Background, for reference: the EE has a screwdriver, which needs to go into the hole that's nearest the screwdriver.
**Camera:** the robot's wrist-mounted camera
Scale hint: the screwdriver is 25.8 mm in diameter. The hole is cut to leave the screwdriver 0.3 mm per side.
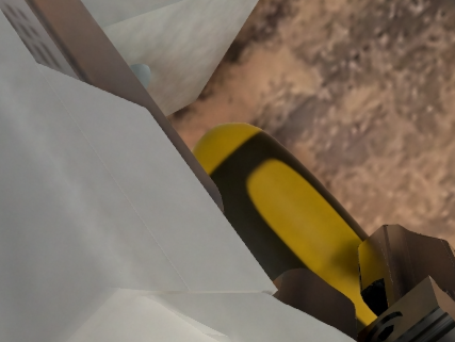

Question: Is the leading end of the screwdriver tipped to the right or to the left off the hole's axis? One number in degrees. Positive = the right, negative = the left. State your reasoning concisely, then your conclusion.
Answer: Leading end at [203, 135]
50 mm back along its center line: [345, 287]
If it were straight, that would be at [347, 286]
The difference has a component of 1.9 px to the left
At about 4.09 px/mm, that's 1.9 / 4.09 = 0.5 mm
Its back end leans asin(0.5 / 50) = 1° that way, so its leading end points to the right
Final answer: 1
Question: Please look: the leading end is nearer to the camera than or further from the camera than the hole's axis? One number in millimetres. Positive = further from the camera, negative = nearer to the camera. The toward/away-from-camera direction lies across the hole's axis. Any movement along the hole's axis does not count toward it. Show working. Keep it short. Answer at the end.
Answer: Leading end at [203, 135], hole at [104, 110]
Gap along the axis ≈ 15.2 mm
Pushed straight in, it lands at [158, 88]
Its miss has a component of 21.1 px further from the camera
Scale that way ≈ 1.5 px/mm
Offset = 21.1 / 1.5 = 14.1 mm
Final answer: 14.1
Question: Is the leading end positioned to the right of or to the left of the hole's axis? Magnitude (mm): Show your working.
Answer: Leading end at [203, 135], hole at [104, 110]
Gap along the axis ≈ 15.2 mm
Pushed straight in, it lands at [158, 88]
Its miss has a component of 54.0 px to the right
Scale that way ≈ 4.44 px/mm
Offset = 54.0 / 4.44 = 12.2 mm
Final answer: 12.2 mm right
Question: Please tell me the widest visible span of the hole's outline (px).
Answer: 124
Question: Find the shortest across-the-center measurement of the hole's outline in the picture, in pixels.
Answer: 44
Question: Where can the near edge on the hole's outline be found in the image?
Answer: [85, 94]
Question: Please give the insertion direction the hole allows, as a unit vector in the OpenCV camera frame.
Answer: [-0.69, -0.72, -0.07]
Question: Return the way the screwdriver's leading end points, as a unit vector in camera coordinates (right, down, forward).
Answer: [-0.68, -0.73, -0.08]
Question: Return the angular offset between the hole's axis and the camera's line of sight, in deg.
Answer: 71
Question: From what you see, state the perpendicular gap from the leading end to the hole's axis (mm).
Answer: 18.6
